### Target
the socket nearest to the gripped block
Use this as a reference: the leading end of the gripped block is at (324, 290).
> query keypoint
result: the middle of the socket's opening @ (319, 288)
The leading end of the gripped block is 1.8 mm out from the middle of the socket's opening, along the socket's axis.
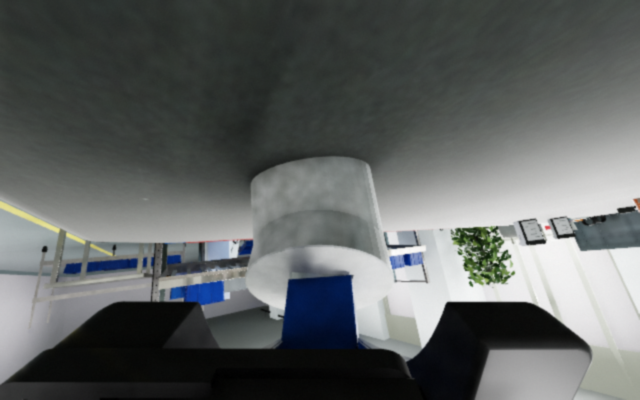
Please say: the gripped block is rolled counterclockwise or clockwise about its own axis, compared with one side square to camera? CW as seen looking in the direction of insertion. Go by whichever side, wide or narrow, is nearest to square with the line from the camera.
counterclockwise
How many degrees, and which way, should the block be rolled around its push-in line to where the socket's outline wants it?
14° clockwise.
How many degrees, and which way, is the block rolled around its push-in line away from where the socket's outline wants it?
14° counterclockwise.
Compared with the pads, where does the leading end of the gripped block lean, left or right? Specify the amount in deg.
right, 1°
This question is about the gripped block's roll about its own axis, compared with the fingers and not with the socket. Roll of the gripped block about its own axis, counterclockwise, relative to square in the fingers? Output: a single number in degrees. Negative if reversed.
10
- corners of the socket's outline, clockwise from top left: (289, 272), (353, 274), (344, 301), (290, 299)
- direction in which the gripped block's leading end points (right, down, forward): [0.01, -0.70, 0.72]
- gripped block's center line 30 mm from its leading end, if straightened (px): (324, 335)
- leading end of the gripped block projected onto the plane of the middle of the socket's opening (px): (324, 288)
